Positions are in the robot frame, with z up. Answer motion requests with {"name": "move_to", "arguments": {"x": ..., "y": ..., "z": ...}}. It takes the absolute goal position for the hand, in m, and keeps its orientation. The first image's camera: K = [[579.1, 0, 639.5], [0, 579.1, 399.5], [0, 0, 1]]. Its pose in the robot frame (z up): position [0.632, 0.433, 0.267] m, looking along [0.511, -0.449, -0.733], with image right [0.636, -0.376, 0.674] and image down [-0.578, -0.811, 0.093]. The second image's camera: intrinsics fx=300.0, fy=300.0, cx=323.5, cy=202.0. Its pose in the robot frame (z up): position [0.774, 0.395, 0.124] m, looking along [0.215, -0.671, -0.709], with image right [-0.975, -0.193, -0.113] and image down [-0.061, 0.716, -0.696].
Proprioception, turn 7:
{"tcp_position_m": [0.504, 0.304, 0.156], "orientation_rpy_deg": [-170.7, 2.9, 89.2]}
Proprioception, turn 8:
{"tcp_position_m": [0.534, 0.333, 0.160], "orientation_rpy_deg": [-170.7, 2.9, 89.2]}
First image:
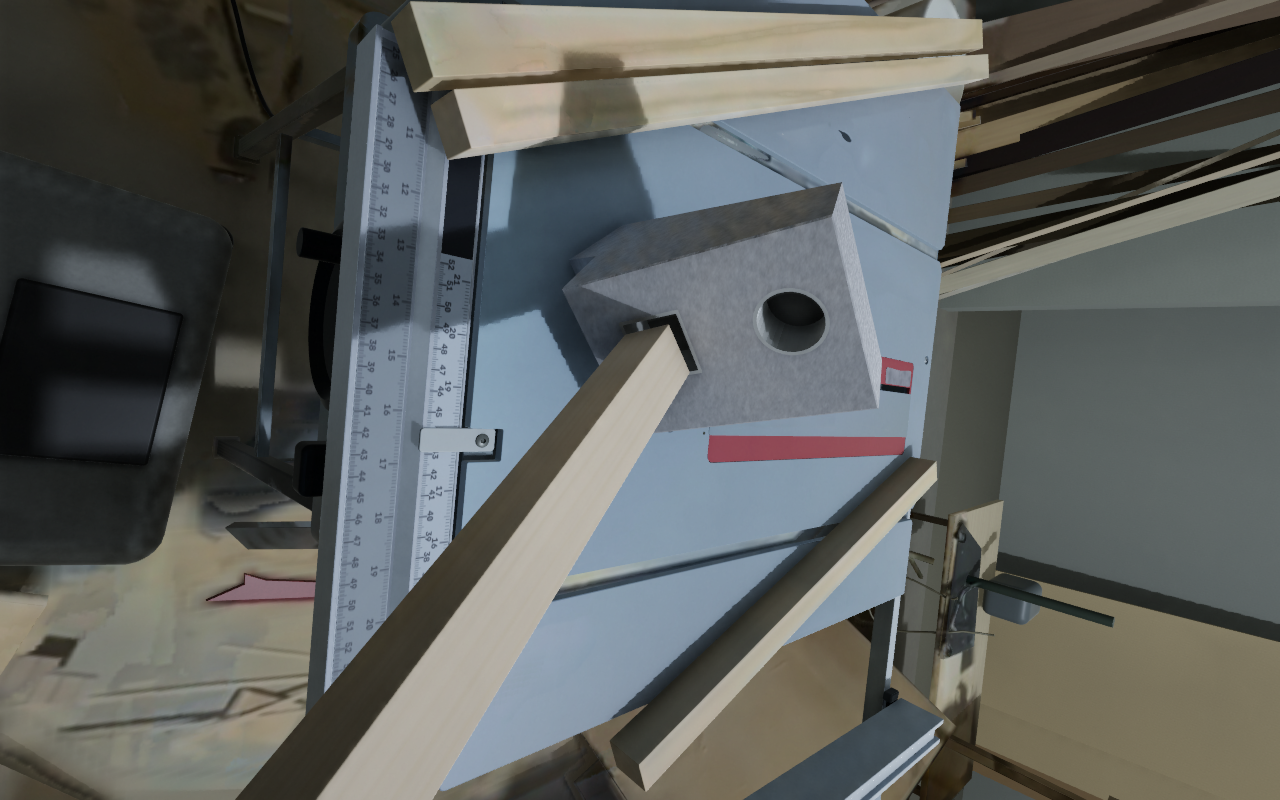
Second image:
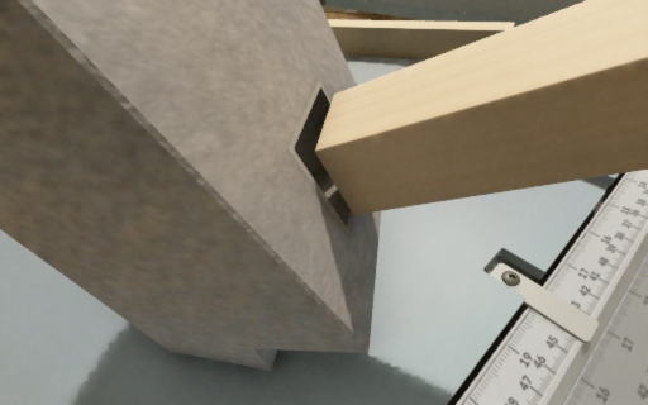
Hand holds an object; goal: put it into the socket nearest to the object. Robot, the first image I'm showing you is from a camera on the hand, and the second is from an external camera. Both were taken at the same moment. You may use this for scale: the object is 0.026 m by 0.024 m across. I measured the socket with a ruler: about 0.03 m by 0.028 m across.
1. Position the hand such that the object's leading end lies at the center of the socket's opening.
{"name": "move_to", "arguments": {"x": 0.537, "y": 0.335, "z": 0.161}}
